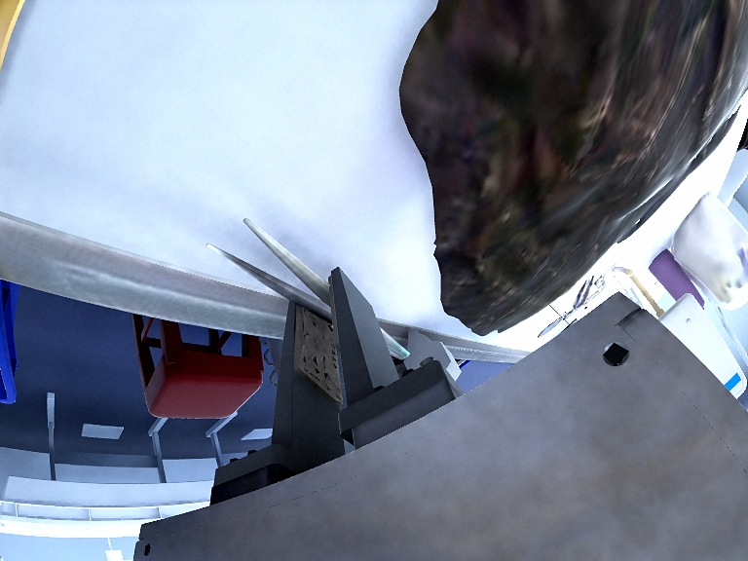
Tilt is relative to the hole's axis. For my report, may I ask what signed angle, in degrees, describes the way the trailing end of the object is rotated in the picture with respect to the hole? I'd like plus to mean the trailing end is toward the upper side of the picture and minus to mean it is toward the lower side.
+2.4°
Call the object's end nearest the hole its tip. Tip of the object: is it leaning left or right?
Right.
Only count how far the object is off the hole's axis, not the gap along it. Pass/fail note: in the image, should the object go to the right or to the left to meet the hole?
To the right
